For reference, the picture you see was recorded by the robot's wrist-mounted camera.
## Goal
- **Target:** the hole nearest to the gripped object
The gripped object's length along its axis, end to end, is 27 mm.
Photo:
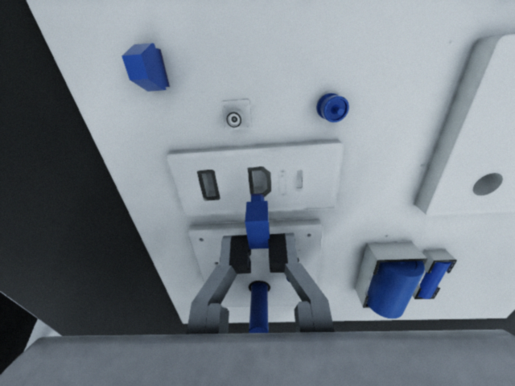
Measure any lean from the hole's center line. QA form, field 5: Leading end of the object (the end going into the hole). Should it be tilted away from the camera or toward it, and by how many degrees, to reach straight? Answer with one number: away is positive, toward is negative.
6°
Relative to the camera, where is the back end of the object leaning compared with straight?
Away from the camera
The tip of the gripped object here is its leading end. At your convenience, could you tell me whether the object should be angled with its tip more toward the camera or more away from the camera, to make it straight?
Away
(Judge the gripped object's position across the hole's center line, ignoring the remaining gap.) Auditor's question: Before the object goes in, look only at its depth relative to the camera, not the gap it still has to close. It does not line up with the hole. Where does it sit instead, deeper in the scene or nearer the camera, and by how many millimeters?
Deeper in the scene, 6.1 mm
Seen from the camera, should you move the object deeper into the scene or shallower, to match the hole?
Shallower
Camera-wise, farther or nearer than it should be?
Farther
